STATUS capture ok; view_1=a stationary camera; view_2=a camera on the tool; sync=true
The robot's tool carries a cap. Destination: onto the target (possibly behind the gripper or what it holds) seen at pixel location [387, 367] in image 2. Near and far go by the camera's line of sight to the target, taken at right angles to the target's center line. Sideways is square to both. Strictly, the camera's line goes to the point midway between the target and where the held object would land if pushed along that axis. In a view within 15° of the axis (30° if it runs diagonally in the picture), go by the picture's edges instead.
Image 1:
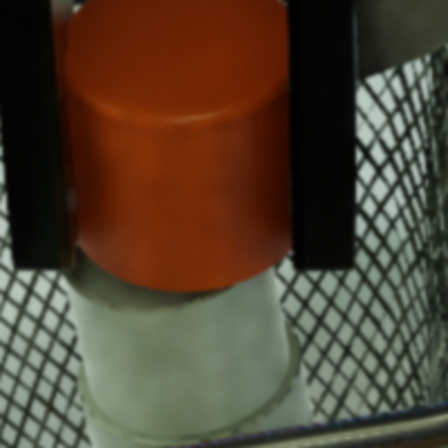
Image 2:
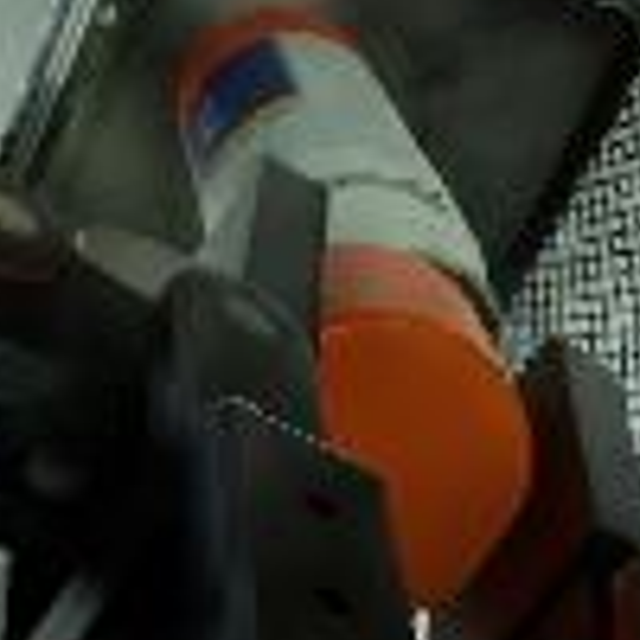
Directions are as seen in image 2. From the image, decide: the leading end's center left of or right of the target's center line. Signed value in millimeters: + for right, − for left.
-4.2

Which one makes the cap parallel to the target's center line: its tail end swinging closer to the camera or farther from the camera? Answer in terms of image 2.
Farther

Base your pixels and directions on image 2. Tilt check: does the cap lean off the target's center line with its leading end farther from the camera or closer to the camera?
Farther
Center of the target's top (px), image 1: (162, 243)
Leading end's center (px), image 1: (189, 209)
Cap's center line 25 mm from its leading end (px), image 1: (179, 42)
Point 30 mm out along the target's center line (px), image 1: (118, 35)
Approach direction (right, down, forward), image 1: [0.22, 0.77, 0.60]
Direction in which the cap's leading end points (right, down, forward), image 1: [0.12, 0.74, 0.66]
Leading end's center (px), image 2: (345, 384)
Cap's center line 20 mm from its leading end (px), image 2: (363, 452)
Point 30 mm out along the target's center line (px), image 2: (447, 507)
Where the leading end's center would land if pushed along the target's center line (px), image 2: (341, 374)
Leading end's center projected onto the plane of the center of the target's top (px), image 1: (192, 224)

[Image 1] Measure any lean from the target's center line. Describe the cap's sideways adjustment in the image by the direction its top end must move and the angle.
Left, 6°

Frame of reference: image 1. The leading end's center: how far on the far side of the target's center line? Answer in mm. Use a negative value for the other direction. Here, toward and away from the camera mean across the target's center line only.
2.2

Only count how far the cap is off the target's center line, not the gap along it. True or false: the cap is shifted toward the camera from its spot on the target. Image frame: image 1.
False
